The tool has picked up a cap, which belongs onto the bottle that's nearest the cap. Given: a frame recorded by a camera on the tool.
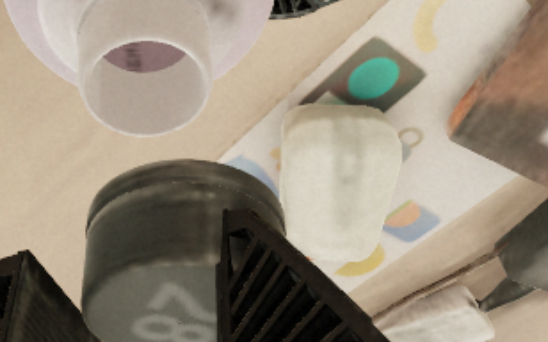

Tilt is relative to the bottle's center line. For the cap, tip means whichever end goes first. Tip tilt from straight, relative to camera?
4° toward the camera.

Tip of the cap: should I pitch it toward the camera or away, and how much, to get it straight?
Away, 4°

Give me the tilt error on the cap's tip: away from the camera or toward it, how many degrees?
Toward the camera, 4°

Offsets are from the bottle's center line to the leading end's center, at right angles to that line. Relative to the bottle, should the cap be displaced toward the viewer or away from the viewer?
Toward the viewer

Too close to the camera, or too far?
Too far.

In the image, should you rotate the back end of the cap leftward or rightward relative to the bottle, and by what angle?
Rightward, 5°

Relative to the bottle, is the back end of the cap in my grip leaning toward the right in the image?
No

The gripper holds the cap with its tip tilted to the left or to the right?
The tip is tilted to the right.

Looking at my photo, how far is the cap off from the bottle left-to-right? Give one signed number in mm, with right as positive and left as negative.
+5.3 mm

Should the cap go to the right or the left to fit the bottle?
It should go to the left.
